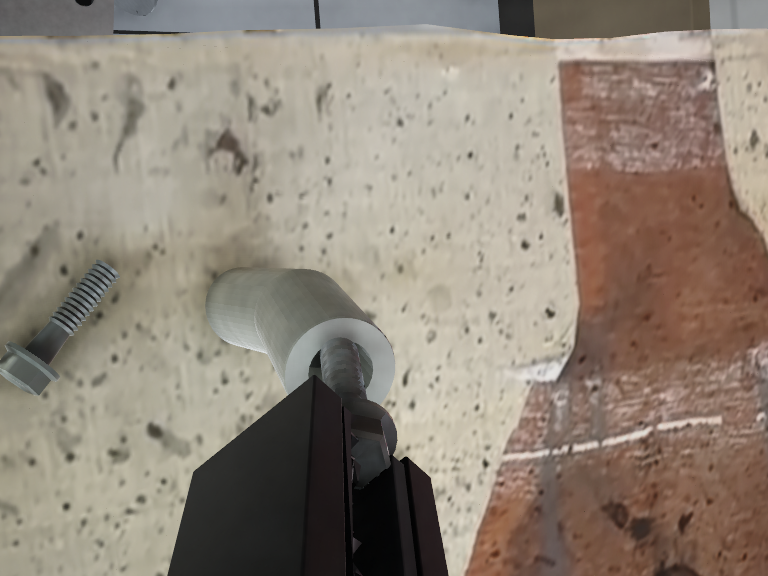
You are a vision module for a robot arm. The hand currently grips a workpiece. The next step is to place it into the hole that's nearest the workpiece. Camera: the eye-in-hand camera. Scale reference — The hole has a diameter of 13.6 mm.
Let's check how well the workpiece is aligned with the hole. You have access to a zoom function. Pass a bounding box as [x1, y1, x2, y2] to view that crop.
[240, 260, 410, 430]
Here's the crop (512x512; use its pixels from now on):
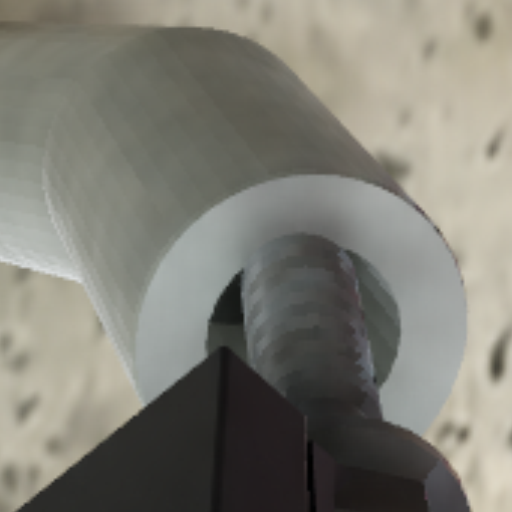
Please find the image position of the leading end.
(298, 284)
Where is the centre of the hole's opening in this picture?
(304, 338)
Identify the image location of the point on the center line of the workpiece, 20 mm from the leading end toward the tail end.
(322, 441)
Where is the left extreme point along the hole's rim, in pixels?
(205, 347)
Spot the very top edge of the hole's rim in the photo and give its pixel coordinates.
(303, 242)
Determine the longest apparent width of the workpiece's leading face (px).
117 px
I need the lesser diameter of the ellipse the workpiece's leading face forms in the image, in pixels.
102 px
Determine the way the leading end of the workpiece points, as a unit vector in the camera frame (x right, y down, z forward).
[-0.12, -0.40, 0.91]
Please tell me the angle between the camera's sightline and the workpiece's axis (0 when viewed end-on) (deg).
28°
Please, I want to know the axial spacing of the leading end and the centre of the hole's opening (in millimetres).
1.9 mm
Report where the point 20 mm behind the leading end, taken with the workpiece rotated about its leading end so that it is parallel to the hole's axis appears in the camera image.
(375, 390)
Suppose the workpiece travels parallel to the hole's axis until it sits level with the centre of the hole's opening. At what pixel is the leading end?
(292, 275)
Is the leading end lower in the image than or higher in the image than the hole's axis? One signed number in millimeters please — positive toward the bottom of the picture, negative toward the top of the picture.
-4.5
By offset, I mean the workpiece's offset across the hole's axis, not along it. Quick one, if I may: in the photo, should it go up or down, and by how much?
Down, 4.5 mm
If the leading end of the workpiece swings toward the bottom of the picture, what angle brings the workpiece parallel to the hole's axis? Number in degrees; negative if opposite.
9
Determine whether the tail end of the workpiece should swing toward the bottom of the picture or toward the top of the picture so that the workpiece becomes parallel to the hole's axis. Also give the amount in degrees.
Up, 9°
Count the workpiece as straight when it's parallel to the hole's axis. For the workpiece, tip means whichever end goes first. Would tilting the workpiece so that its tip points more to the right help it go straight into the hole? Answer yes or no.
no
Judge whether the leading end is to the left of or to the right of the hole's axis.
Left
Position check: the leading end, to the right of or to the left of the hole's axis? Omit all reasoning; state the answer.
Left
